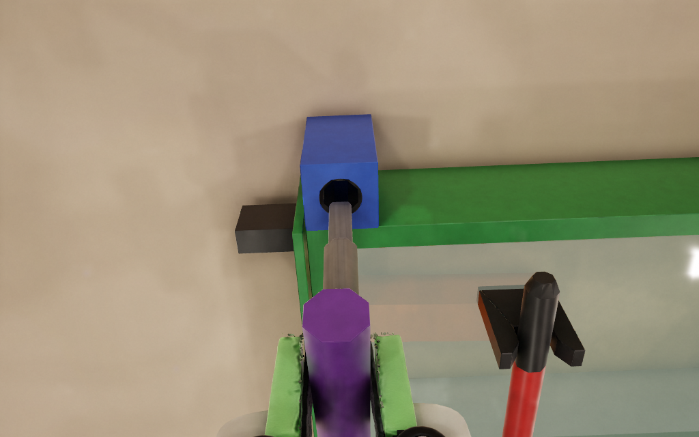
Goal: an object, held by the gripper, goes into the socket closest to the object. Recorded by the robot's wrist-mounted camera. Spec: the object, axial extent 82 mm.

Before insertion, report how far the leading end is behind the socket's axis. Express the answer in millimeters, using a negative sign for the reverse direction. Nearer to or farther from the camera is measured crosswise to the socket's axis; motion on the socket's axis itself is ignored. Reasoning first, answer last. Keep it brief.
Leading end at (340, 207), socket at (340, 198)
Gap along the axis ≈ 4.5 mm
Pushed straight in, it lands at (340, 201)
Its miss has a component of 3.8 px away from the viewer
Scale that way ≈ 2.37 px/mm
Offset = 3.8 / 2.37 = 1.6 mm
Final answer: 1.6
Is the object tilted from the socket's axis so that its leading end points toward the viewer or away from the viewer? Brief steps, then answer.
If it were straight, the object would be seen about 30° from end-on
It's seen about 42° from end-on
Its back end leans 42 - 30 = 12° away from the viewer, so its leading end points toward the viewer
Final answer: Toward
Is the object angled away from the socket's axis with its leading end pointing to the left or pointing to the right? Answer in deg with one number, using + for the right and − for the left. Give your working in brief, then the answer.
Leading end at (340, 207)
50 mm back along its center line: (341, 319)
If it were straight, that would be at (341, 294)
The difference has a component of 0.1 px to the right
At about 3.43 px/mm, that's 0.1 / 3.43 = 0.0 mm
Its back end leans asin(0.0 / 50) = 0° that way
Final answer: 0
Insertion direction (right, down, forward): [-0.02, -0.51, 0.86]
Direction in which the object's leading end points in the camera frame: [-0.02, -0.68, 0.74]
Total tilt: 12°
